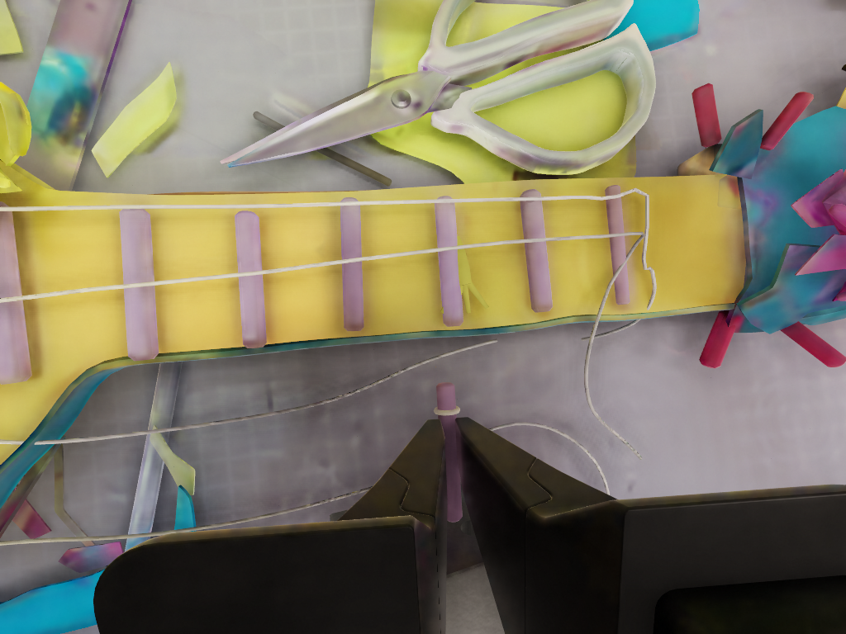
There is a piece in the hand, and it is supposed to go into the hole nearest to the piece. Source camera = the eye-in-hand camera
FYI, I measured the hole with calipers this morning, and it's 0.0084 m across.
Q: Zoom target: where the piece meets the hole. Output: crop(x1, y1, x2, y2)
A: crop(410, 420, 570, 580)
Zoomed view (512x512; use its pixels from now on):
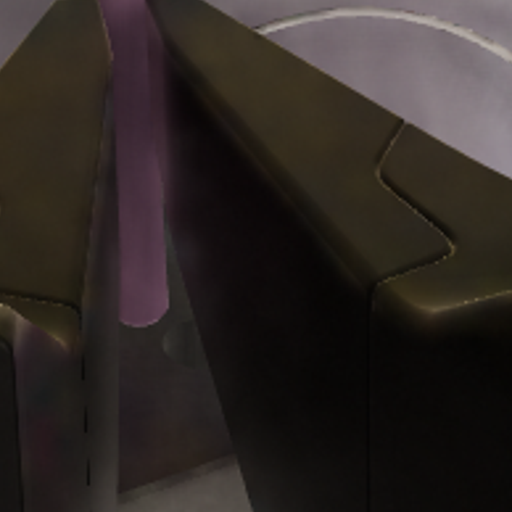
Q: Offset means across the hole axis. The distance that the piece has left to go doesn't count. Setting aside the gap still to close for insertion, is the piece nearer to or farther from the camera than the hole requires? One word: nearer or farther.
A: nearer
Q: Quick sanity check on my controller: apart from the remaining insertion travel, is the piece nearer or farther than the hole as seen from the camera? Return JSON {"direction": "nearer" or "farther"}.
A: {"direction": "nearer"}
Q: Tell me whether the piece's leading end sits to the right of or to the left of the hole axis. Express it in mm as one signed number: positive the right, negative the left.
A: -6.2
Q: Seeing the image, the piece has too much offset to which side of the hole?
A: The left
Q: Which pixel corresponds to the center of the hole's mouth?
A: (207, 343)
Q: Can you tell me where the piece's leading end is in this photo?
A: (138, 314)
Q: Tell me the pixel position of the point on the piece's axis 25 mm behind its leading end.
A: (122, 43)
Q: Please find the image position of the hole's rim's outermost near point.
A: (210, 370)
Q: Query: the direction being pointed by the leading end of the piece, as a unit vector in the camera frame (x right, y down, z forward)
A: [0.06, 1.00, -0.02]
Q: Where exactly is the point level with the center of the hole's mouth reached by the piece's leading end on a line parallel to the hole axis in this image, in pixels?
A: (141, 359)
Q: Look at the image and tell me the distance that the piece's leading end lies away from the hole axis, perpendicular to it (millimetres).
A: 6.7 mm
